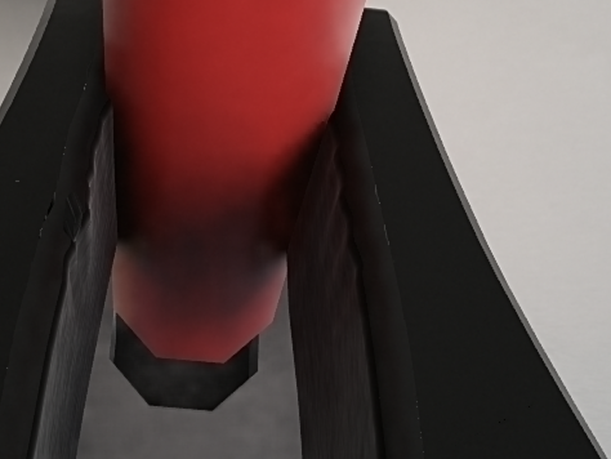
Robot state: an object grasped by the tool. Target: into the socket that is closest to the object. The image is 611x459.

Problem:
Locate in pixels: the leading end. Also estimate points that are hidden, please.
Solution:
[193, 288]

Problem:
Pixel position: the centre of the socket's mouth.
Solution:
[185, 335]

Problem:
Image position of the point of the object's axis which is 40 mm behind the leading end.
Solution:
[217, 93]

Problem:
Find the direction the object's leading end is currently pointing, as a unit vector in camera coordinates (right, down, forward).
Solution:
[0.00, 0.57, 0.82]

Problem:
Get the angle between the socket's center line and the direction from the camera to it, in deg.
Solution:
21 deg

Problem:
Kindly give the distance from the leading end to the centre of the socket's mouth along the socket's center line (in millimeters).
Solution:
23 mm

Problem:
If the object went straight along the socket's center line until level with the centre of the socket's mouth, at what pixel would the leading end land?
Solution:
[185, 357]

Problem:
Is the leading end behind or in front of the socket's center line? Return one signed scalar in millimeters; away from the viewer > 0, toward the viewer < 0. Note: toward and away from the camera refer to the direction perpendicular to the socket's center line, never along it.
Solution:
-3

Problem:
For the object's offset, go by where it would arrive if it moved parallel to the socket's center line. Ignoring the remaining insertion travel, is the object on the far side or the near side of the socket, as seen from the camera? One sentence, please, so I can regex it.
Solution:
It is on the near side.

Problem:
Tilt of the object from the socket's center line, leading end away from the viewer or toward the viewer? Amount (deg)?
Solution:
0 deg
